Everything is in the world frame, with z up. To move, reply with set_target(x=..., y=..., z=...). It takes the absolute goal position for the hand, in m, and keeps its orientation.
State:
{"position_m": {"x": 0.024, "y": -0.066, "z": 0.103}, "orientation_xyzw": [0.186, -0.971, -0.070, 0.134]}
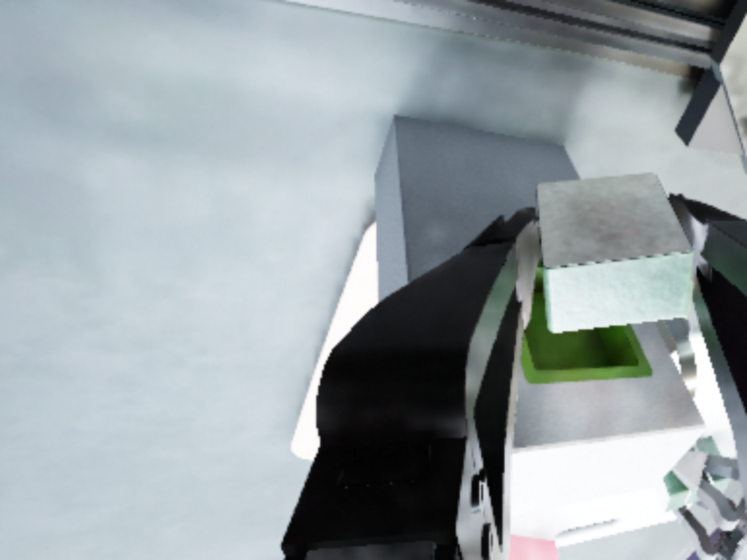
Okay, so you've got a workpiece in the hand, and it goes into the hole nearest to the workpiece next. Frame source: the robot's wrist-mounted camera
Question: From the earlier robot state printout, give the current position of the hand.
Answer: {"x": 0.024, "y": -0.066, "z": 0.103}

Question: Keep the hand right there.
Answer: set_target(x=0.024, y=-0.066, z=0.103)
